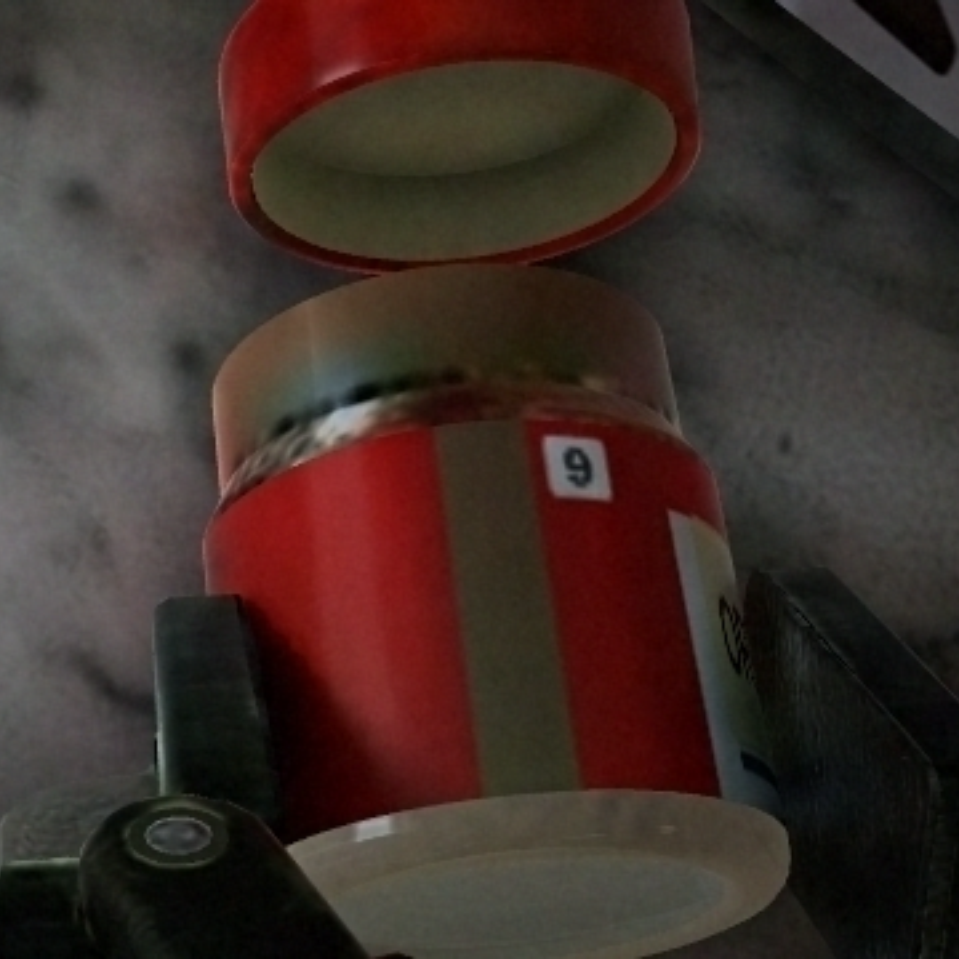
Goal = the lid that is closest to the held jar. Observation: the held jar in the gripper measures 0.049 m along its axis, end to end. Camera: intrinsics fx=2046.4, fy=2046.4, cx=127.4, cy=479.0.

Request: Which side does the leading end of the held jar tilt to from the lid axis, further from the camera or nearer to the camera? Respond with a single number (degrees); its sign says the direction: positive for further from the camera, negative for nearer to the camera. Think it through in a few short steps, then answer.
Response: If it were straight, the held jar would be seen about 68° from end-on
It's seen about 62° from end-on
Its back end leans 68 - 62 = 6° nearer to the camera, so its leading end points further from the camera
Answer: 6
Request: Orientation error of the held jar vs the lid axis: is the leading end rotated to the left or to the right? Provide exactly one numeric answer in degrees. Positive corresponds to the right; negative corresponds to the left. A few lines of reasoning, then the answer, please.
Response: Leading end at (435, 382)
30 mm back along its center line: (479, 697)
If it were straight, that would be at (467, 708)
The difference has a component of 13.4 px to the right
At about 12.01 px/mm, that's 13.4 / 12.01 = 1.1 mm
Its back end leans asin(1.1 / 30) = 2° that way, so its leading end points to the left
Answer: -2
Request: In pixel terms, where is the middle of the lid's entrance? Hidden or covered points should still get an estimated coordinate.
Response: (462, 175)
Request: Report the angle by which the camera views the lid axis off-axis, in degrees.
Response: 62°
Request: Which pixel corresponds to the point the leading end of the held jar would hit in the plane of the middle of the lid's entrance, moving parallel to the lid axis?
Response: (415, 179)
